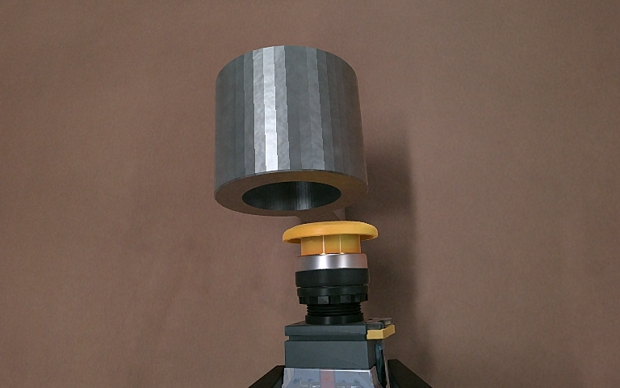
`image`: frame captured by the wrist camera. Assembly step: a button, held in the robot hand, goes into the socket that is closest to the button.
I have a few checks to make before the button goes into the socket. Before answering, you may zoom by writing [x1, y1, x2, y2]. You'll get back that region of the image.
[150, 98, 440, 388]
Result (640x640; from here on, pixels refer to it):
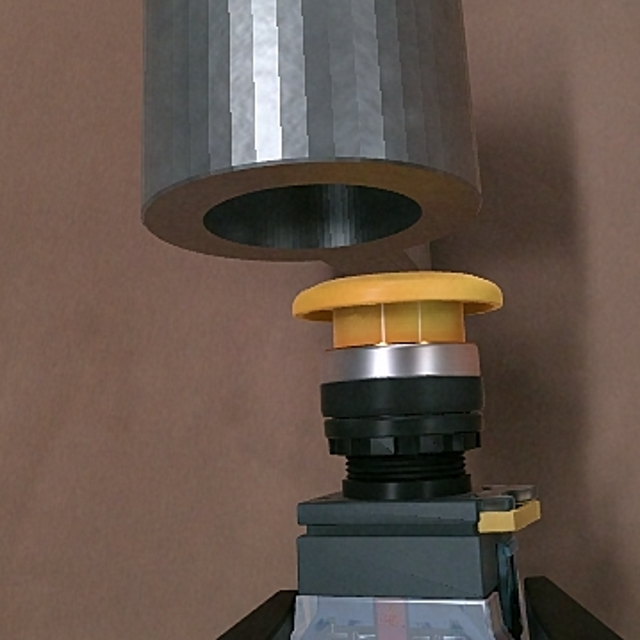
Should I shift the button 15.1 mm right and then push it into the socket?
No. That move goes the wrong way. Tilt the button's tail end 5° towards the camera, pivoting on its leading end. Shift the button 15.1 mm left. Then slide it straight in.
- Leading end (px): (396, 279)
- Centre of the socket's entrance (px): (313, 219)
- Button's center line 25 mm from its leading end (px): (403, 415)
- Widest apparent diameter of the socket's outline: 219 px
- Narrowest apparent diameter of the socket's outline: 64 px
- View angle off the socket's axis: 73°
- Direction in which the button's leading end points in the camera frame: [-0.05, -0.98, 0.21]
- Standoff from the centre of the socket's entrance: 12.7 mm
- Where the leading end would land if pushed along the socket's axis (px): (391, 214)
